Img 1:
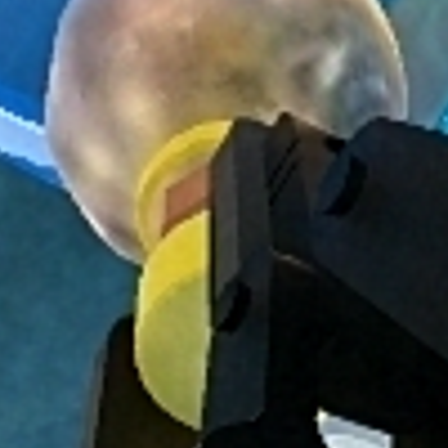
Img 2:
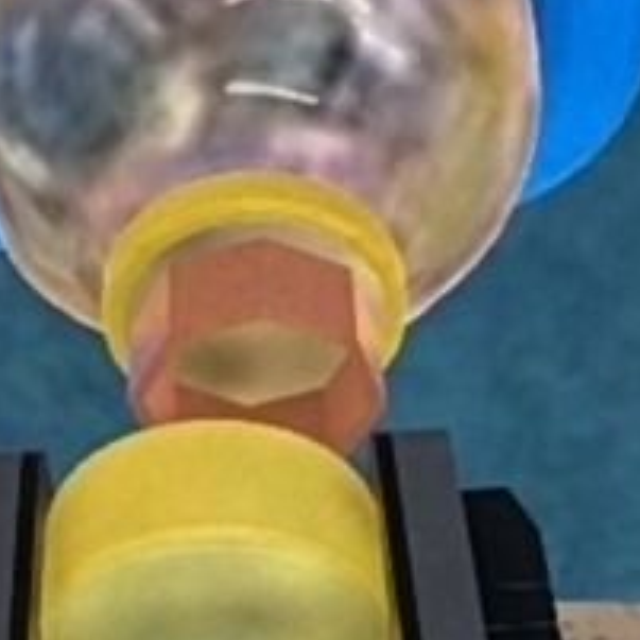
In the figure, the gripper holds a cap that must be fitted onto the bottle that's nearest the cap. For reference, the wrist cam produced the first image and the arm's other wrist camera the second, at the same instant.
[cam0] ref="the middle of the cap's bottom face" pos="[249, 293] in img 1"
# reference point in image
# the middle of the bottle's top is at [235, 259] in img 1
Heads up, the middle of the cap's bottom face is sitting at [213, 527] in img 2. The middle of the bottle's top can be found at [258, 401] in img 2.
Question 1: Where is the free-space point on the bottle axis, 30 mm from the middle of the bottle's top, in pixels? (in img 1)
[244, 392]
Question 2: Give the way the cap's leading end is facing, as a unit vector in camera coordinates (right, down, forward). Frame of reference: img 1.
[-0.03, -0.34, 0.94]
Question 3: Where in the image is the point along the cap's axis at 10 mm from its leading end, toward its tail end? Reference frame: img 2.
[214, 618]
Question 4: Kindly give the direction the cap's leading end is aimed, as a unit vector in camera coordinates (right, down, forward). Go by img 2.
[-0.03, -0.80, 0.60]
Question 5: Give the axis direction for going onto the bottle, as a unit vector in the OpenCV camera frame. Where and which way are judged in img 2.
[-0.03, -0.80, 0.60]
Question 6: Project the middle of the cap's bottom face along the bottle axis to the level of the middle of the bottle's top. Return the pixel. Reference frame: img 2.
[211, 408]
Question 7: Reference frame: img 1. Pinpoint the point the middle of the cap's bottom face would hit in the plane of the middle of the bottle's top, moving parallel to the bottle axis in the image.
[245, 235]
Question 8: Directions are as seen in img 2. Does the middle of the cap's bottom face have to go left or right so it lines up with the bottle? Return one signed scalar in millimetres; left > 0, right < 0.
-4.3
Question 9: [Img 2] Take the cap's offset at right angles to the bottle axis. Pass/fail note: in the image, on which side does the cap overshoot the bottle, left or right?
Left
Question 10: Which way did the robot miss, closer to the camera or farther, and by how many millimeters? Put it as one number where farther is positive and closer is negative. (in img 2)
+0.8 mm
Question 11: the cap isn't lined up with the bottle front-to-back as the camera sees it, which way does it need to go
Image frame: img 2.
forward, toward the camera
